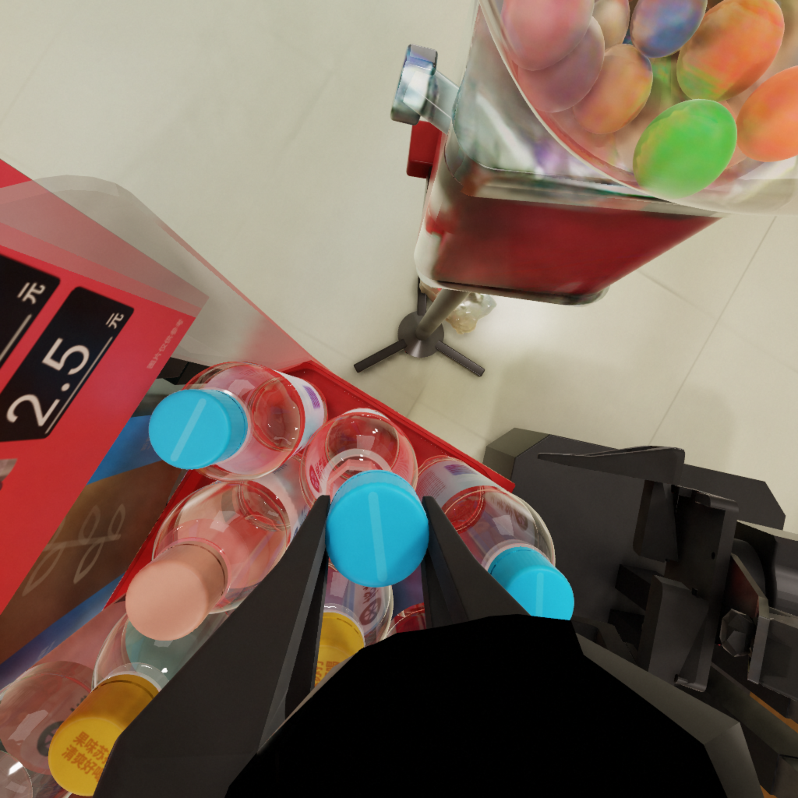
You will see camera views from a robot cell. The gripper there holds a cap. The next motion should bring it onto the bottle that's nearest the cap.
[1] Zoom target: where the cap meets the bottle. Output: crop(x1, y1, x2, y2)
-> crop(280, 430, 430, 580)
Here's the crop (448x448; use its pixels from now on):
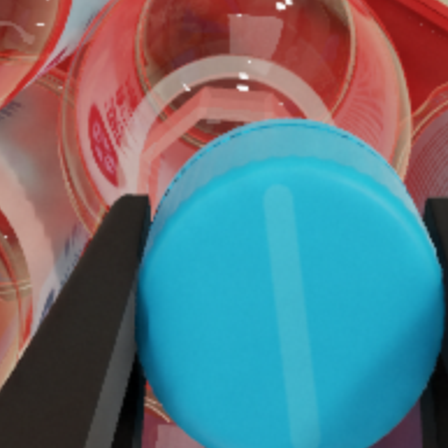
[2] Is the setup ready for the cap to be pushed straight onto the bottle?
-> No. Move the cap 6.9 mm left. Then slide it straight on.
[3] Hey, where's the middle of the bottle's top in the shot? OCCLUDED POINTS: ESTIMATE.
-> (227, 199)
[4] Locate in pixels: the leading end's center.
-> (286, 256)
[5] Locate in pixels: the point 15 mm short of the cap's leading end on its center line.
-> (290, 300)
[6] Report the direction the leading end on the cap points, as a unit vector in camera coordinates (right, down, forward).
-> [-0.08, 0.01, 1.00]
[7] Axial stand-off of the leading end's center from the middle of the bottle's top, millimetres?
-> Can't tell exactly when looking along the axis: about 14 to 31 mm. A look from the side would help.
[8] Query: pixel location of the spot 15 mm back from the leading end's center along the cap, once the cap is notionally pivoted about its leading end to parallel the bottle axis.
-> (288, 300)
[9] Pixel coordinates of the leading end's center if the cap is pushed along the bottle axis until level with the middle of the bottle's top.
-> (282, 207)
